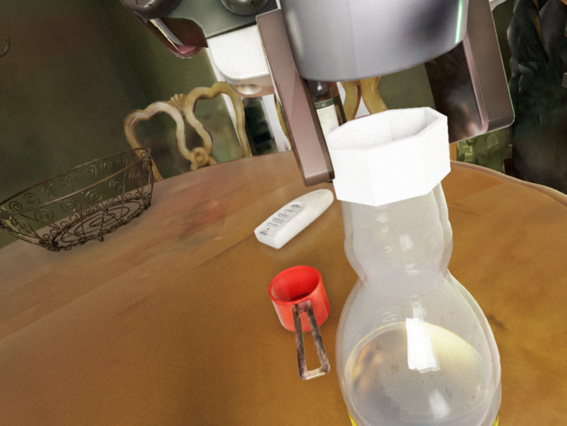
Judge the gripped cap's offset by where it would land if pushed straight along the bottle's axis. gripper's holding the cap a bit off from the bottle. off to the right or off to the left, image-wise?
to the right
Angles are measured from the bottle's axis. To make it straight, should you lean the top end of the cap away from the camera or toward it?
away
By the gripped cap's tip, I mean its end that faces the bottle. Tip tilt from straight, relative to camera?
8.8° away from the camera.
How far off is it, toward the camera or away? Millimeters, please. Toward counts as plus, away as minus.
+3.1 mm
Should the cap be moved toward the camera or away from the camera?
away from the camera
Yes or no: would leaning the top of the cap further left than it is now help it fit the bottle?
yes
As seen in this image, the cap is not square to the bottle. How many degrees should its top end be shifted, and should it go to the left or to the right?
3.6 degrees, to the left
